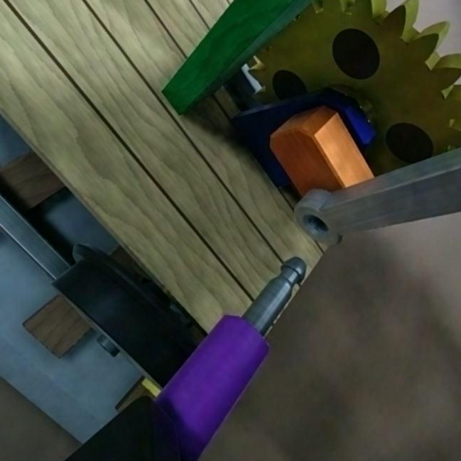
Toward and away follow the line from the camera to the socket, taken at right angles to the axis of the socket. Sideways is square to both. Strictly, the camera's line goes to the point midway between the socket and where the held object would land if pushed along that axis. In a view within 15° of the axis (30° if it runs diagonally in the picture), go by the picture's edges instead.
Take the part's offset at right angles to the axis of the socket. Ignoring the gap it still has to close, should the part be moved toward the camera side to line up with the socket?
No

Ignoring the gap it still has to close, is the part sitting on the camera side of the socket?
Yes

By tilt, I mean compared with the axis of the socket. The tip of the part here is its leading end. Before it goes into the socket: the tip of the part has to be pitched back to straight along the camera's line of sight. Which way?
Toward the lens

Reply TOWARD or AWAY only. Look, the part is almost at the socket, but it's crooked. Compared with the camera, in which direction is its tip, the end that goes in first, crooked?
AWAY

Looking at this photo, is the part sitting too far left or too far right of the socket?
It's sitting too far right.
